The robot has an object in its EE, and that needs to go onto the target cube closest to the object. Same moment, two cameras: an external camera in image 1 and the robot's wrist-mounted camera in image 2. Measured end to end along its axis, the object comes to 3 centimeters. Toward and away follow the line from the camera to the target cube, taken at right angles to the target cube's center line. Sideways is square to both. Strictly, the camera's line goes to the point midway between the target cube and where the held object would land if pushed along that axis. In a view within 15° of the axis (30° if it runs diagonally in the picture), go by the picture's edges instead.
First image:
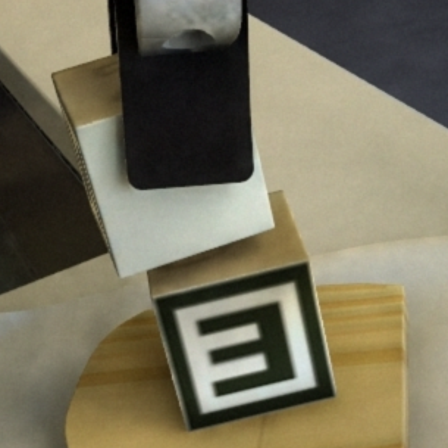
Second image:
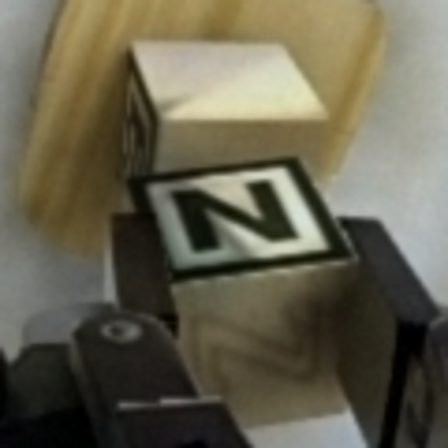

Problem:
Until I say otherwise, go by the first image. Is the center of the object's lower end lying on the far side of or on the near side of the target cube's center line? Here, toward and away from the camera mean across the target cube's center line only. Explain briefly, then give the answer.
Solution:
The first image: leading end at (180,220), target cube at (219,239)
The second image: leading end at (213,240), target cube at (234,195)
Let g be the gap along the axis, d the offset away from the first image's camera, and s the offset to the right in the first image
s ≈ -6.4 mm
In the first image it looks 5.2 mm out along the axis: 0.88 g + 0.48 d + 0.01 s = 5.2
In the second image it looks -6.2 mm across the axis (right is positive): -0.9 d + 0.44 s = -6.2
Solving: g = 3.9 mm, d = 3.8 mm
=> Far side

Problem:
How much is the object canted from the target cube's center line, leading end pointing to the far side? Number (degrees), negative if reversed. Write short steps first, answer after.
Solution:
If it were straight, the object would be seen about 63° from end-on
It's seen about 63° from end-on
Its rear end leans 63 - 63 = 0°
=> 0

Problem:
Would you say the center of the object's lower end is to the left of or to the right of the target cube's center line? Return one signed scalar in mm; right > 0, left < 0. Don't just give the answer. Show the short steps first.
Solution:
Leading end at (180,220), target cube at (219,239)
Gap along the axis ≈ 4.0 mm
Pushed straight on, it lands at (184,238)
Its miss has a component of 33.8 px left
Scale that way ≈ 5.3 px/mm
Offset = 33.8 / 5.3 = 6.4 mm
=> -6.4

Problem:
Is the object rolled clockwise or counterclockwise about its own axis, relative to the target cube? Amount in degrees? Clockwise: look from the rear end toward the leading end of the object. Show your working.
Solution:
Across its leading end, its midline runs from (105,245) to (254,196)
Matched to the target cube, that would run from (104,240) to (256,201)
So it's rolled about 8° counterclockwise
=> 8 deg counterclockwise

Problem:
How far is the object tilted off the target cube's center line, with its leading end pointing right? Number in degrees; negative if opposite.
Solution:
0
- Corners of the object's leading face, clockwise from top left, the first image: (92,212), (233,167), (276,229), (119,280)
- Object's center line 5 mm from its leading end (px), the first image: (174,197)
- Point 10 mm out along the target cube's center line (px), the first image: (208,193)
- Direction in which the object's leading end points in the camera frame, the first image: [0.22, 0.86, 0.46]
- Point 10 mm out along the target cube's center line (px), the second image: (248,227)
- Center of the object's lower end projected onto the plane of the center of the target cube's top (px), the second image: (208,227)
